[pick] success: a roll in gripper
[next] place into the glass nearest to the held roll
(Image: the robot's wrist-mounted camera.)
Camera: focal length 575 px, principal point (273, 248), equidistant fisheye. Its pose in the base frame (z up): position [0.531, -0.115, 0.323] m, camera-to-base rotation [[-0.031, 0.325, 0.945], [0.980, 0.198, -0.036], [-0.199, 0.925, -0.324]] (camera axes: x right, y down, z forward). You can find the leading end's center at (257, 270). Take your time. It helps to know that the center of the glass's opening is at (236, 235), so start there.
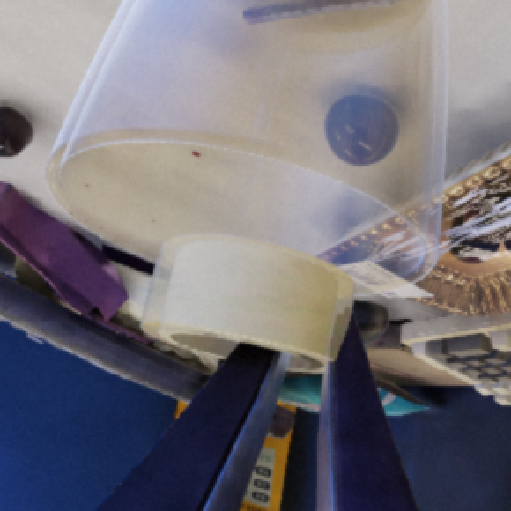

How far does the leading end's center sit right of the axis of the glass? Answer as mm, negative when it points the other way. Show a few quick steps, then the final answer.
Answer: Leading end at (257, 270), glass at (236, 235)
Gap along the axis ≈ 4.4 mm
Pushed straight in, it lands at (261, 250)
Its miss has a component of 27.9 px right
Scale that way ≈ 4.89 px/mm
Offset = 27.9 / 4.89 = 5.7 mm
Answer: 5.7
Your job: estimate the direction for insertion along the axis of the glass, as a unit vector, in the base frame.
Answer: [0.00, 0.00, -1.00]
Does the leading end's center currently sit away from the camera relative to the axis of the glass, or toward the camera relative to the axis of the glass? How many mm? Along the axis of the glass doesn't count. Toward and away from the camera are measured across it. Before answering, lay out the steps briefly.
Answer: Leading end at (257, 270), glass at (236, 235)
Gap along the axis ≈ 4.4 mm
Pushed straight in, it lands at (261, 250)
Its miss has a component of 9.0 px away from the camera
Scale that way ≈ 1.58 px/mm
Offset = 9.0 / 1.58 = 5.7 mm
Answer: away, 5.7 mm
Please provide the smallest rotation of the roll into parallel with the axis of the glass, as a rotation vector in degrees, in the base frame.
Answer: [0, -1, 0]
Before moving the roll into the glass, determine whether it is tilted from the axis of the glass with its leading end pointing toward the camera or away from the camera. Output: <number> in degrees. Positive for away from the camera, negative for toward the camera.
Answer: -1
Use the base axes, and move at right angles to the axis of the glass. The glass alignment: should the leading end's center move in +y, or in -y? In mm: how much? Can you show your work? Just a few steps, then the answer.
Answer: Move right ≈ -5.7 mm, along [0.08, 1.00, 0.00]
Move away from the camera ≈ -5.7 mm, along [1.00, -0.08, 0.00]
y: -5.7 × 1.0 + -5.7 × -0.08 = -5.2 mm
Answer: -y, 5.2 mm
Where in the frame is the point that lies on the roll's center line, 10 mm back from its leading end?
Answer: (247, 317)
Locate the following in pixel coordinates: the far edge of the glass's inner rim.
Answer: (229, 282)
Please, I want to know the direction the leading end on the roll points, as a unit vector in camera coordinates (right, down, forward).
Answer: [0.19, -0.93, 0.30]
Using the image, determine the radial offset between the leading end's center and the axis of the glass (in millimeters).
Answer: 8.1 mm
